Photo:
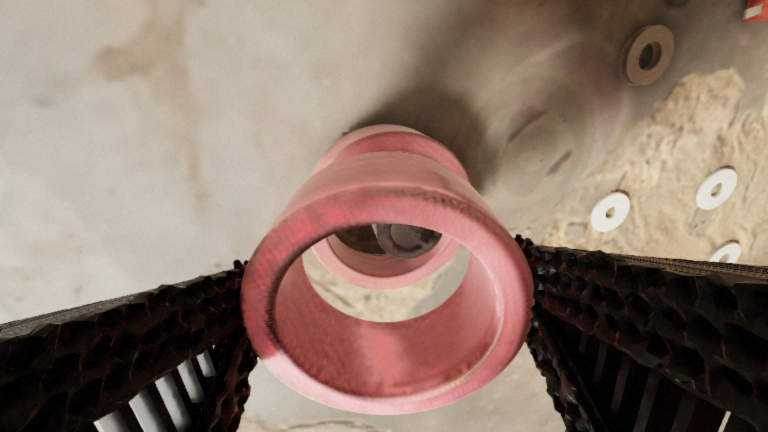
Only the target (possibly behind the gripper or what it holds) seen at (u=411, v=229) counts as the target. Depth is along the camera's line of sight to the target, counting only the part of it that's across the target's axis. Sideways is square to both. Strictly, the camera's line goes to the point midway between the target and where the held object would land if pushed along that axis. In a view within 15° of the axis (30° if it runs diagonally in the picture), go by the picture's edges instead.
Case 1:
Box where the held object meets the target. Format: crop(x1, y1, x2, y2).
crop(260, 70, 580, 390)
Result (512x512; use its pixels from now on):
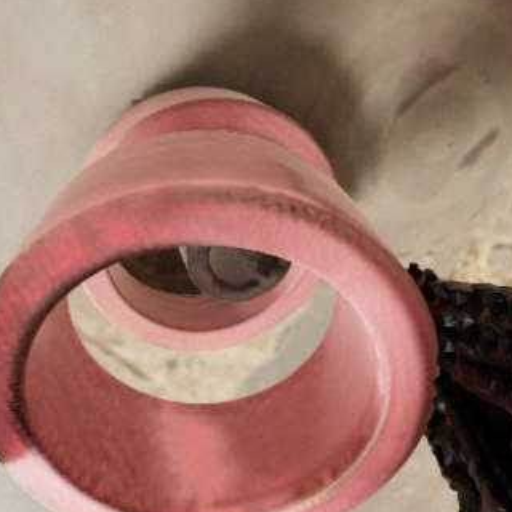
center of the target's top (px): (242, 255)
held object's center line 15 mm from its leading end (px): (203, 348)
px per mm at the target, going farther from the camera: 3.5
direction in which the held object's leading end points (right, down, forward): [-0.01, -0.43, 0.90]
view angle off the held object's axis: 33 deg
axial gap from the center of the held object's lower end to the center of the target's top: 21.5 mm
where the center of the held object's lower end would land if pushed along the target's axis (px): (183, 254)
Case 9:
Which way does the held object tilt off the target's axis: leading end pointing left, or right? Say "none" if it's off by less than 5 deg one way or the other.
right
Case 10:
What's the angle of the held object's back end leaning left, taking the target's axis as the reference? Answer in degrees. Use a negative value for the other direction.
11
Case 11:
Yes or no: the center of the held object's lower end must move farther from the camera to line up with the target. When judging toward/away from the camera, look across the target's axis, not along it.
yes
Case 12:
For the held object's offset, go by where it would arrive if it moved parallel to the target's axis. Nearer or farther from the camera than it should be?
nearer
